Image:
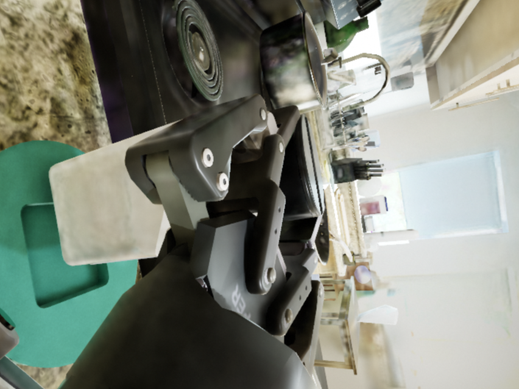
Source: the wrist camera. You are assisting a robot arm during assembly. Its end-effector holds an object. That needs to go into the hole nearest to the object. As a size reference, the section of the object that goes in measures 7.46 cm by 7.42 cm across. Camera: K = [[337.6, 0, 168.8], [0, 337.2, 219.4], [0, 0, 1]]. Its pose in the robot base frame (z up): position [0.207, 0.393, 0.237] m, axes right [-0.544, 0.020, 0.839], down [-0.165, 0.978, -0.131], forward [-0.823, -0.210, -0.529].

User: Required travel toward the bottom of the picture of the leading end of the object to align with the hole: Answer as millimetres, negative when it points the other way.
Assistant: 25
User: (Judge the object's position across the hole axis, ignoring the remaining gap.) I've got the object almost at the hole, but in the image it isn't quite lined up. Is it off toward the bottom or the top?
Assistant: top
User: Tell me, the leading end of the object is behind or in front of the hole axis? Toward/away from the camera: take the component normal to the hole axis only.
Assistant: behind
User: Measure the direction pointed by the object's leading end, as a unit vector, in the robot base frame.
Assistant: [0.00, 0.02, -1.00]
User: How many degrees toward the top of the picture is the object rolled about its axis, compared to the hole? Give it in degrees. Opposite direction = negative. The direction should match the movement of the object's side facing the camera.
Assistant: 1
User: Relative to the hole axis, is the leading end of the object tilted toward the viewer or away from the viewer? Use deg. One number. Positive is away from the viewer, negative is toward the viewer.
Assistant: -1
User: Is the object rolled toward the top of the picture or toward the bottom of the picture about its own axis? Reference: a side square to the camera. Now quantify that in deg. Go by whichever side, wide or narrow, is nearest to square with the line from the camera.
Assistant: up, 5°
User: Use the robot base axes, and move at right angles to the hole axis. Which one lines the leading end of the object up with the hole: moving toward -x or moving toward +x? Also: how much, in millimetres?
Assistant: +x, 8 mm
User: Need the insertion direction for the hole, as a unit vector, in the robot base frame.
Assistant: [0.00, 0.00, -1.00]
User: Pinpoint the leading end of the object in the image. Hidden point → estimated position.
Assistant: [90, 213]
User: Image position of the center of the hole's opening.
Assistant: [70, 248]
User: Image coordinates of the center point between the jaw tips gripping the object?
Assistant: [295, 158]
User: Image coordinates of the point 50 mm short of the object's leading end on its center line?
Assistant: [140, 202]
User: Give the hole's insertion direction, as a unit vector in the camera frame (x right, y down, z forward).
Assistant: [-0.84, 0.13, 0.53]
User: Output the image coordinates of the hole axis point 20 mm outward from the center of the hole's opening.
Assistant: [88, 246]
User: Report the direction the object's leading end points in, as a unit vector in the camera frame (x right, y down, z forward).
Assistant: [-0.84, 0.15, 0.52]
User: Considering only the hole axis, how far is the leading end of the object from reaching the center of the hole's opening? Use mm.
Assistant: 13 mm
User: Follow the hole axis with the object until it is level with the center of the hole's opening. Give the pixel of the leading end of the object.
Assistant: [79, 215]
